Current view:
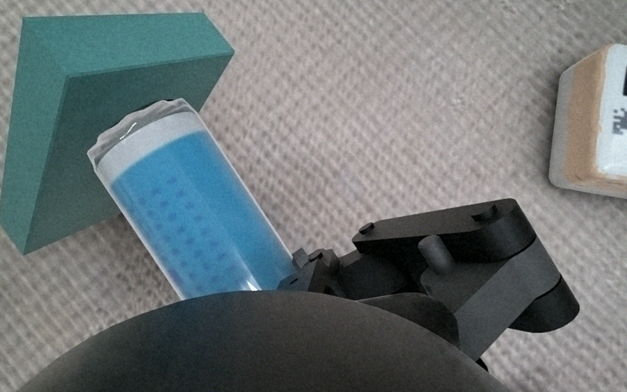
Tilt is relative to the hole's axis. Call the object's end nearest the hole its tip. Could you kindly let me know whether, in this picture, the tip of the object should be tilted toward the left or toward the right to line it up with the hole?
The tip should be tilted toward the left.

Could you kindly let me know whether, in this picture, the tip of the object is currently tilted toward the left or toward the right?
The tip is tilted toward the right.

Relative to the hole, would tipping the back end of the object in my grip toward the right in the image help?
Yes

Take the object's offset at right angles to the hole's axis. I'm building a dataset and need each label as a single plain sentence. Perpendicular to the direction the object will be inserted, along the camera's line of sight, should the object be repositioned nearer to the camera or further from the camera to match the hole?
It should be repositioned further from the camera.

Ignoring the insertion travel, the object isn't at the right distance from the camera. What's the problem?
It's too close to the camera.

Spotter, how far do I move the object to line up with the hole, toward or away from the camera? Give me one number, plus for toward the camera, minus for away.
-25.5 mm

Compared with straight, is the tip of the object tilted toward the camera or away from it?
The tip is tilted 7.6° toward the camera.
